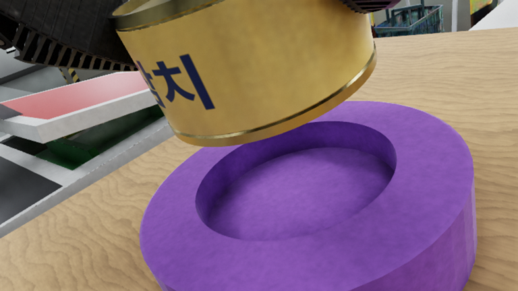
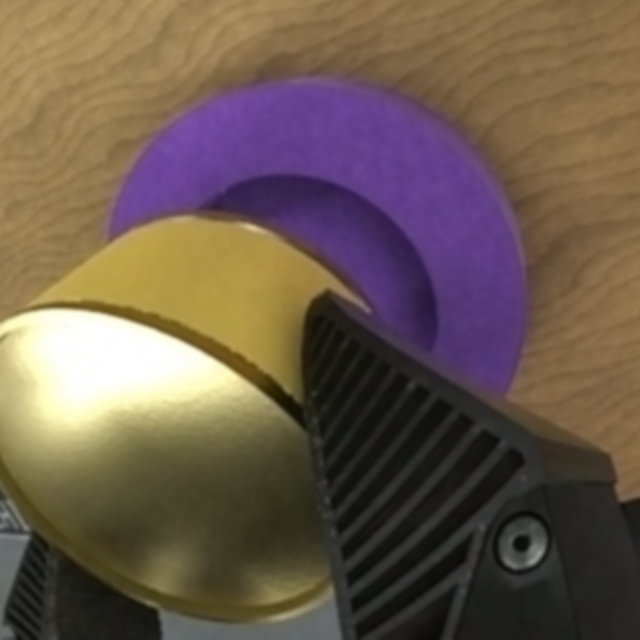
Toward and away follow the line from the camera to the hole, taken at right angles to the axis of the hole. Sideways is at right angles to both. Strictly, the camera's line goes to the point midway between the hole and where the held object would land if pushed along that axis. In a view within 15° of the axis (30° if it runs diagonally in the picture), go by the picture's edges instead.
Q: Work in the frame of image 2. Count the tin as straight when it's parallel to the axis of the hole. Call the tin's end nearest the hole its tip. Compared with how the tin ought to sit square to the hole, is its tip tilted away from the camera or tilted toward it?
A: Toward it

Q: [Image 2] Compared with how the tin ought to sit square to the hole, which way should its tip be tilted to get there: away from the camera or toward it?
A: Away from the camera

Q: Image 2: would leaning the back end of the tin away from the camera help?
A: no

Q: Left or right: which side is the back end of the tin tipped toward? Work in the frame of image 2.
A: Right

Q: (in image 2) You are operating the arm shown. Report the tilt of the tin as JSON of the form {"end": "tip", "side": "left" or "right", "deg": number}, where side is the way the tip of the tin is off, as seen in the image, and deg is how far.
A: {"end": "tip", "side": "left", "deg": 6}

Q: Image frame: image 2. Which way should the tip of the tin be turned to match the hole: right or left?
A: Right

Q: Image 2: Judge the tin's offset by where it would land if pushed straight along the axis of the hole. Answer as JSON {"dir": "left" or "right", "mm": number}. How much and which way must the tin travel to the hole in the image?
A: {"dir": "right", "mm": 3.8}

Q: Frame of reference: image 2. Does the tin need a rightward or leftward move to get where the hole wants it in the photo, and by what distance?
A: Rightward, 3.8 mm

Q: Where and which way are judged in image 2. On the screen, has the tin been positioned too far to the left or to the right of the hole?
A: It has been positioned too far to the left.
